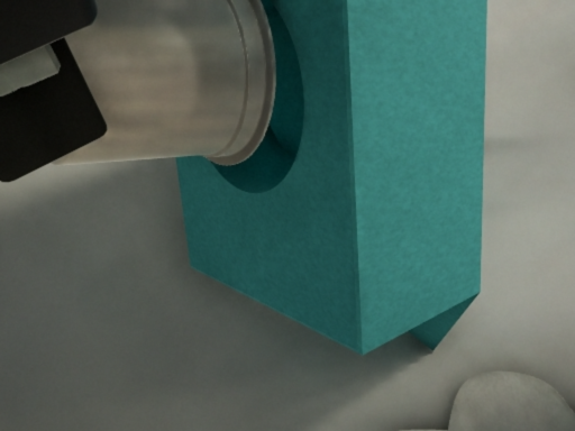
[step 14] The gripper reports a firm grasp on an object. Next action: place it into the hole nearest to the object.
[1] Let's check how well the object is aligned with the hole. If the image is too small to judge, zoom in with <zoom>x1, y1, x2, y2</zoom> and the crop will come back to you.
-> <zoom>60, 0, 390, 330</zoom>
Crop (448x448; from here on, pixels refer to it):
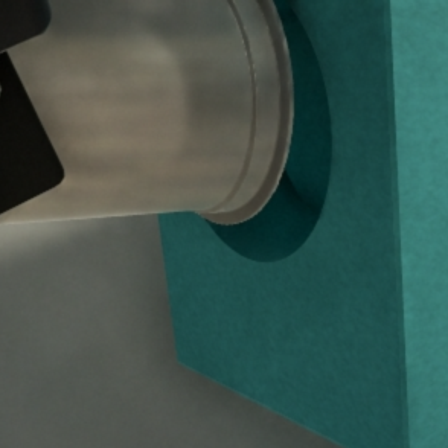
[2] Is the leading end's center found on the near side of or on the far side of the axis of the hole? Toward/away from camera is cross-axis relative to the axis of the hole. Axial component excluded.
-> Far side
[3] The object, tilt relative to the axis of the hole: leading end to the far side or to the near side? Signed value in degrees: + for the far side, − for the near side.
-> 1
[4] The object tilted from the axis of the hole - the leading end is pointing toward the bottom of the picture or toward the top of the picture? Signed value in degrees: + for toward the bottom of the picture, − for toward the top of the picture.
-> 2
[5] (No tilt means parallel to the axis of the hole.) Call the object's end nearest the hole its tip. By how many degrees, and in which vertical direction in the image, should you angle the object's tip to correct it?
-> 2° up
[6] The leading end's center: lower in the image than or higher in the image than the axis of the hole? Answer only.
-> Higher
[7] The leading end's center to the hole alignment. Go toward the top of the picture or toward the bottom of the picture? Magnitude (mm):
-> 6.8 mm down
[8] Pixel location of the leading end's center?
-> (211, 90)
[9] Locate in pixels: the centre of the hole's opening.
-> (240, 124)
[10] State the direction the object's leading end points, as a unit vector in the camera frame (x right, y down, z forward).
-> [0.78, -0.21, 0.59]
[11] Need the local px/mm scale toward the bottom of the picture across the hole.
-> 5.4
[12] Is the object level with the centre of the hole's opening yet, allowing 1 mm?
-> No
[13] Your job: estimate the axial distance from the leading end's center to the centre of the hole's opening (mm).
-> 4.1
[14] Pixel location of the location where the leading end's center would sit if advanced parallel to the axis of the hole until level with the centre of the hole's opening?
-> (230, 88)
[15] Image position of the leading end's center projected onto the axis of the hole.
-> (222, 127)
